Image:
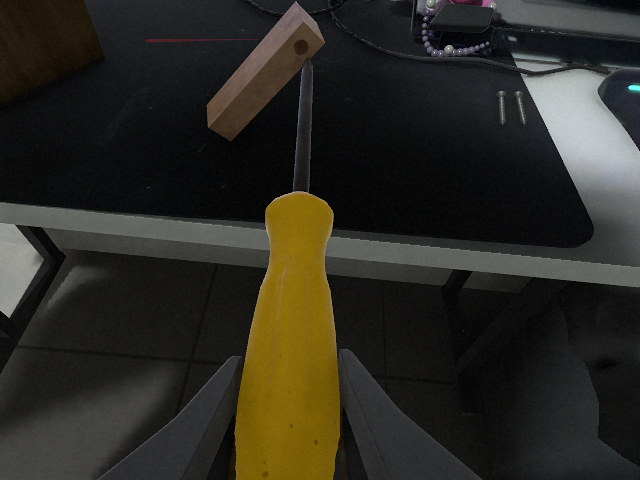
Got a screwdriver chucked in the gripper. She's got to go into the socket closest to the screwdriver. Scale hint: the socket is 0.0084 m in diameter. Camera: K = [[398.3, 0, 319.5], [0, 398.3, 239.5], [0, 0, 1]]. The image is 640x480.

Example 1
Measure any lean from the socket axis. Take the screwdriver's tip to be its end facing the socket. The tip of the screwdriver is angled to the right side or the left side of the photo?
It is angled to the right side.
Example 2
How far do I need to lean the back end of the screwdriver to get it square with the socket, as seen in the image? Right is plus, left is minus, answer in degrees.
11.4°
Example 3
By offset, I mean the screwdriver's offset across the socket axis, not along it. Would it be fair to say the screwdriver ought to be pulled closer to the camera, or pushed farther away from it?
pulled
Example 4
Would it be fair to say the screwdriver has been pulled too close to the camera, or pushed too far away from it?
pushed
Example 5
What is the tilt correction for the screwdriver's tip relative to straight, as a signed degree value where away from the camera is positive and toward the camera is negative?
-4.2°
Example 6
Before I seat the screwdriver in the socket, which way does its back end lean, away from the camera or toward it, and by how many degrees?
Toward the camera, by 4.2 degrees.
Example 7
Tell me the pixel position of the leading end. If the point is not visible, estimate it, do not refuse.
[308, 57]
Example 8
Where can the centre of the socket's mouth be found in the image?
[301, 47]
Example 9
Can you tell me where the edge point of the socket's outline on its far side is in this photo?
[303, 54]
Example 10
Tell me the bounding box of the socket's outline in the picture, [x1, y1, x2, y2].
[293, 39, 308, 54]
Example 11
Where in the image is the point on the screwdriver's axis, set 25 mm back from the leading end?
[306, 83]
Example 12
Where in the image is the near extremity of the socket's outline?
[298, 40]
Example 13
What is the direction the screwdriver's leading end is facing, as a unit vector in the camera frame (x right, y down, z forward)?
[0.01, -0.79, 0.61]
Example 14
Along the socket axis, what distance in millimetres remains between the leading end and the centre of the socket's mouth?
5.4 mm
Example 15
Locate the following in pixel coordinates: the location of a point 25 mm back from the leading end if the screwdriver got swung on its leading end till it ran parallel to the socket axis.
[317, 83]
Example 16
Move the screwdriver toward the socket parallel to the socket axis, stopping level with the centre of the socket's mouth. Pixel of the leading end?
[306, 52]
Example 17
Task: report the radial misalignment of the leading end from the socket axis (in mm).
4.5 mm
